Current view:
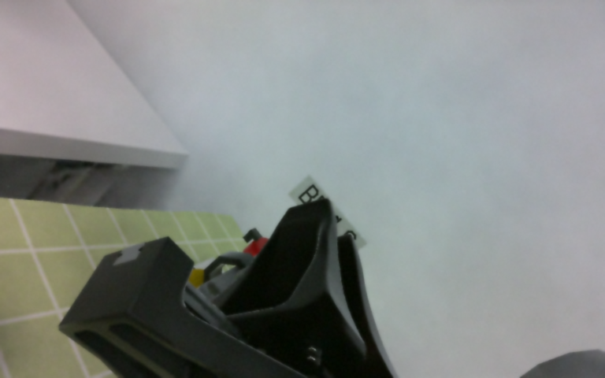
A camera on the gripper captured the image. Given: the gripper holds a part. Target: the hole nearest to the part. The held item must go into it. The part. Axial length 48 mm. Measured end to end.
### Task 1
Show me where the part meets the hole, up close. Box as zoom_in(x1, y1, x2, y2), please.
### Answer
zoom_in(180, 250, 280, 350)
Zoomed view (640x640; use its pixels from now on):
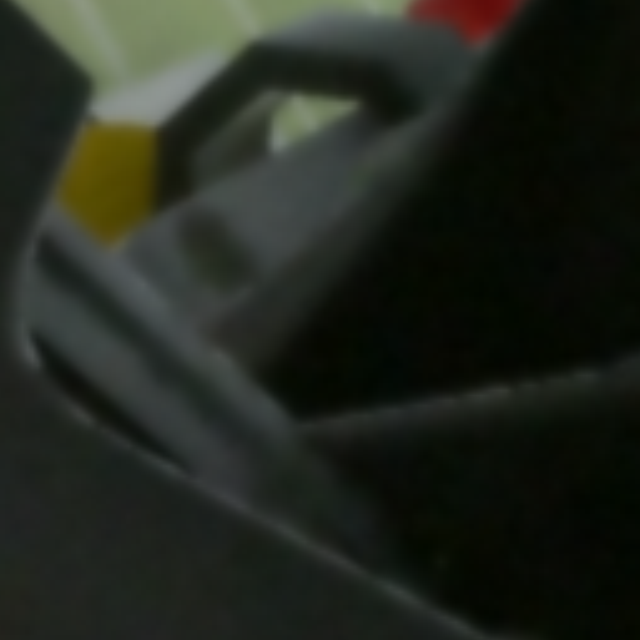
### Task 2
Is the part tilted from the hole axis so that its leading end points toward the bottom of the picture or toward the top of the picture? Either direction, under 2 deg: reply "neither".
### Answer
up
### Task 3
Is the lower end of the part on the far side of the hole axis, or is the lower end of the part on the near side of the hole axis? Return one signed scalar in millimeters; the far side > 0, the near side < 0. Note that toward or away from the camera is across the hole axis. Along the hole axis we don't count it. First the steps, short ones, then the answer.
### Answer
Leading end at [351, 188], hole at [218, 252]
Gap along the axis ≈ 10.0 mm
Pushed straight in, it lands at [257, 269]
Its miss has a component of 18.1 px to the far side
Scale that way ≈ 7.93 px/mm
Offset = 18.1 / 7.93 = 2.3 mm
So: 2.3
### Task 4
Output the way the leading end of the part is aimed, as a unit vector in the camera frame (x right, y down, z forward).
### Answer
[-0.88, 0.44, 0.20]
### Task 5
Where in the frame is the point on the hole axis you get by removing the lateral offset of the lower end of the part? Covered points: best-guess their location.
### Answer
[312, 169]
